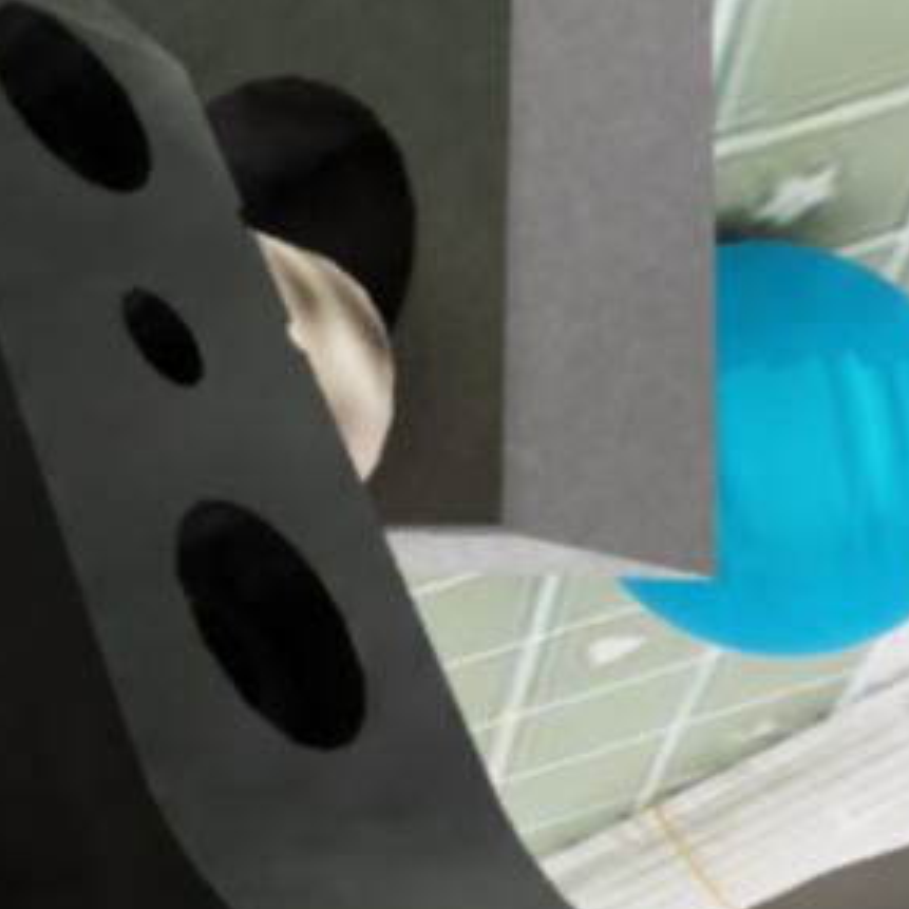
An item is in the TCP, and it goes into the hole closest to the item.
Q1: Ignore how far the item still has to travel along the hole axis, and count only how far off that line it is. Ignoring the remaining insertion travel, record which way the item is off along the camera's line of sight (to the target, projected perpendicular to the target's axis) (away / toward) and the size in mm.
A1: Toward, 8.3 mm
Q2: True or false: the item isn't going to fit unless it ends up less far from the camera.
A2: False
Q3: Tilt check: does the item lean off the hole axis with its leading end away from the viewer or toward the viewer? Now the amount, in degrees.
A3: 0°
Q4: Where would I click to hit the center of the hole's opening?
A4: [261, 251]
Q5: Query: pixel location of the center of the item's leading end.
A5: [277, 399]
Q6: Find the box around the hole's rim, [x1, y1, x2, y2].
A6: [123, 74, 414, 433]
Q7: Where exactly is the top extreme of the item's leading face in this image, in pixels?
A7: [319, 256]
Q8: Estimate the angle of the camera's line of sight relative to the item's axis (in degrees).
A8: 38°
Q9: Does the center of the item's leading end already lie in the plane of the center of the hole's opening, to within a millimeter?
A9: No
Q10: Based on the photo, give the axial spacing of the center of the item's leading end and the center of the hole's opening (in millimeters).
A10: 6.1 mm
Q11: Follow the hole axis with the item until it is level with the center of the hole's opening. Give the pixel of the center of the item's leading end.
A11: [353, 418]
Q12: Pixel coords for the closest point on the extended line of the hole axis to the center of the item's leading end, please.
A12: [186, 226]
